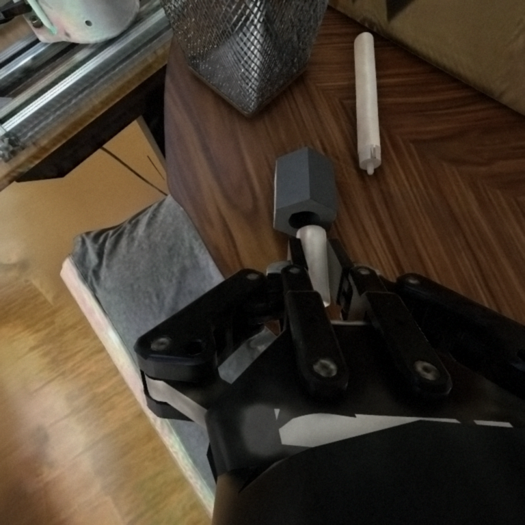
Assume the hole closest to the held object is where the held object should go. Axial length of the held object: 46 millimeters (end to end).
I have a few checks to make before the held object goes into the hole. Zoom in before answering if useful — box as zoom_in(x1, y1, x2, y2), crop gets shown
zoom_in(250, 180, 380, 310)
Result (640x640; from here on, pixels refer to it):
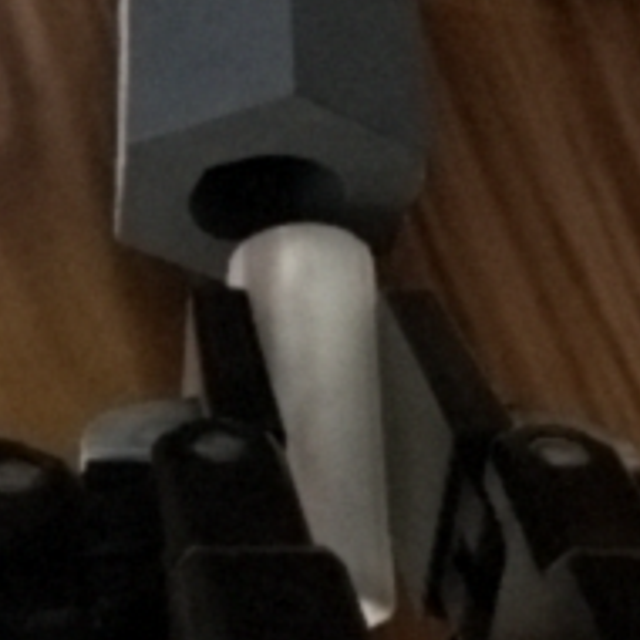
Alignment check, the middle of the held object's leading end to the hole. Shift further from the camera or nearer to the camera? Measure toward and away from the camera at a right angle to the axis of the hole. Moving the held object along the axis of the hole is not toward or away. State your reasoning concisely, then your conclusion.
Leading end at (297,254), hole at (266,201)
Gap along the axis ≈ 2.2 mm
Pushed straight in, it lands at (296,240)
Its miss has a component of 39.8 px further from the camera
Scale that way ≈ 4.68 px/mm
Offset = 39.8 / 4.68 = 8.5 mm
Answer: Nearer
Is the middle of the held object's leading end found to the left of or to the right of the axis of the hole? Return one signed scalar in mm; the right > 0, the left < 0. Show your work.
Leading end at (297,254), hole at (266,201)
Gap along the axis ≈ 2.2 mm
Pushed straight in, it lands at (296,240)
Its miss has a component of 29.1 px to the right
Scale that way ≈ 8.32 px/mm
Offset = 29.1 / 8.32 = 3.5 mm
Answer: 3.5
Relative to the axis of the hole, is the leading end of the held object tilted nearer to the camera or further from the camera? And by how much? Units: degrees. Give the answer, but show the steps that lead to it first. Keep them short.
If it were straight, the held object would be seen about 57° from end-on
It's seen about 61° from end-on
Its back end leans 61 - 57 = 4° further from the camera, so its leading end points nearer to the camera
Answer: 4° nearer
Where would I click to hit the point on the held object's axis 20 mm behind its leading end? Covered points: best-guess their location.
(304,403)
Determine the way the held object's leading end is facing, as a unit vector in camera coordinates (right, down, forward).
[0.02, -0.92, 0.39]
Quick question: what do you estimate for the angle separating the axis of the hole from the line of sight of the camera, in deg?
55
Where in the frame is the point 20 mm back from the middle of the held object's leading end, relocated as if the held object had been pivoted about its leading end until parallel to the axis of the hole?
(303,398)
